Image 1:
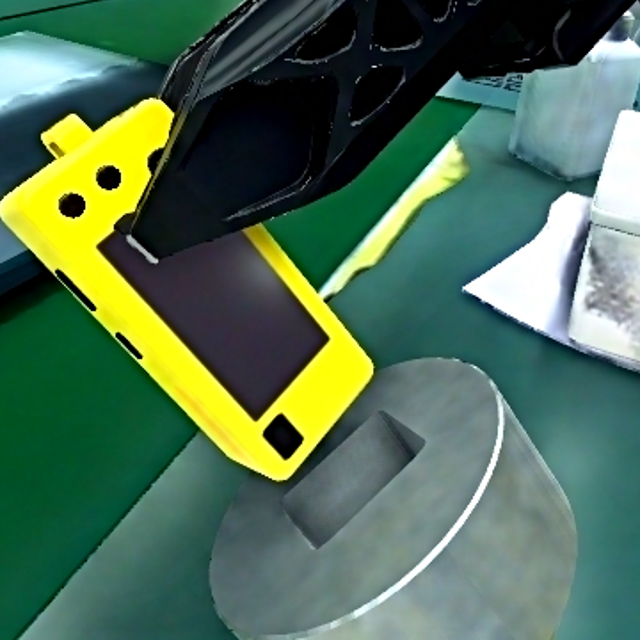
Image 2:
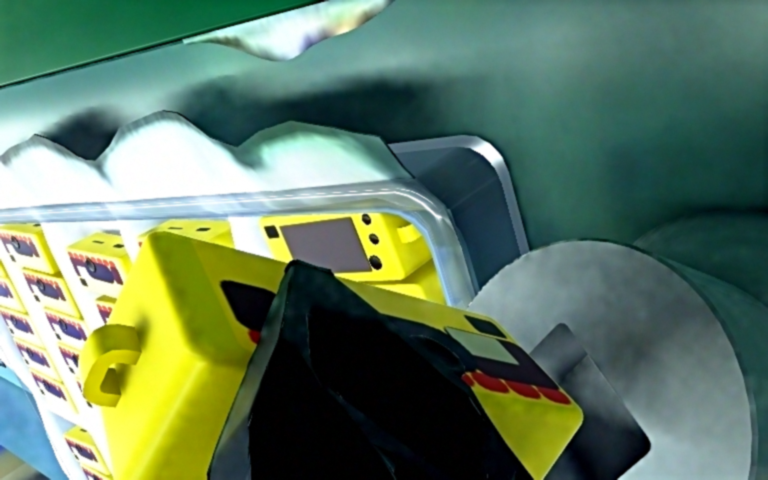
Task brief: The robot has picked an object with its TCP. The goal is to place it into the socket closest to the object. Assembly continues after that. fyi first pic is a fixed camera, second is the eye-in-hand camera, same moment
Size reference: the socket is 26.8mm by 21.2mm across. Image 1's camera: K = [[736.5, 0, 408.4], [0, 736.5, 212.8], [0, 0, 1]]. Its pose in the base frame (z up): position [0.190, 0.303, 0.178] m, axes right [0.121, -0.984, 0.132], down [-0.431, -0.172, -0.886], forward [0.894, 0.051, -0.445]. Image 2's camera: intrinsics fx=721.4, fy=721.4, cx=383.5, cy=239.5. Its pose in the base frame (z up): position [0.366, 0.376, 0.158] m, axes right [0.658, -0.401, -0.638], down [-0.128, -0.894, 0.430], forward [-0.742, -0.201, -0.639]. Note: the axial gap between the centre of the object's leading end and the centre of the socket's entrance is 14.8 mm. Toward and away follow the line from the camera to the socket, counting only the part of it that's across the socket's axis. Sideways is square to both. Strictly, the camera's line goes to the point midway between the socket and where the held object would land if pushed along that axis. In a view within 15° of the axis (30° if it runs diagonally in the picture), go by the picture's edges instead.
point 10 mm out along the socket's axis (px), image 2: [526, 414]
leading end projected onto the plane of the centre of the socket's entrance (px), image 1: [350, 474]
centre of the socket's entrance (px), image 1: [350, 473]
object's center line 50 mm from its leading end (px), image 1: [119, 204]
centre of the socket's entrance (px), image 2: [563, 418]
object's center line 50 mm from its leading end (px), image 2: [220, 367]

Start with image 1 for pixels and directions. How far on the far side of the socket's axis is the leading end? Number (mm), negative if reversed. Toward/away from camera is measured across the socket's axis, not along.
-0.1

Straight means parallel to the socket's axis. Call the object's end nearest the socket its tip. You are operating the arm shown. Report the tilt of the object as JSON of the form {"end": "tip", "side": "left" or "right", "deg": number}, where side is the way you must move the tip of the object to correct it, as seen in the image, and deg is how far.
{"end": "tip", "side": "left", "deg": 3}

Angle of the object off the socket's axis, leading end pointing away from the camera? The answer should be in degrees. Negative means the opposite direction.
1
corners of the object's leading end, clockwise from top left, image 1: [324, 361], [381, 371], [285, 488], [234, 463]

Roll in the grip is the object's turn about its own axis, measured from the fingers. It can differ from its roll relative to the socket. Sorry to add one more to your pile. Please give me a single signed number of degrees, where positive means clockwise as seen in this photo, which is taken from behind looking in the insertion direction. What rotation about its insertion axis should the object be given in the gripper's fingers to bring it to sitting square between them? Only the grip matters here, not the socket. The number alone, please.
14

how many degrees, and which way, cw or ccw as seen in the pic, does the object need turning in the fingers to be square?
14° cw
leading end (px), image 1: [307, 417]
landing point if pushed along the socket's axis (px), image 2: [562, 417]
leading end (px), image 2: [506, 412]
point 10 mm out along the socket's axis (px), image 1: [321, 436]

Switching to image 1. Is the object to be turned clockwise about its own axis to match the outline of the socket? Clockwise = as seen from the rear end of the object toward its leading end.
yes
